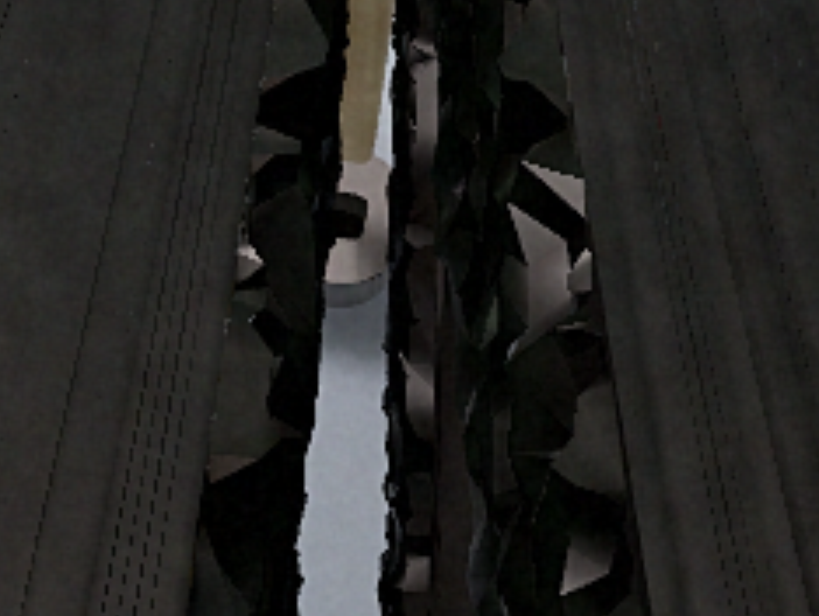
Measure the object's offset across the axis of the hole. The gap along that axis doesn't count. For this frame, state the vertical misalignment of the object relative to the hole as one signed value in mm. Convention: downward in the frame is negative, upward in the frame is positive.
+5.8 mm
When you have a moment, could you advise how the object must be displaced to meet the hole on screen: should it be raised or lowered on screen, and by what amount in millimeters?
Lowered, 5.8 mm
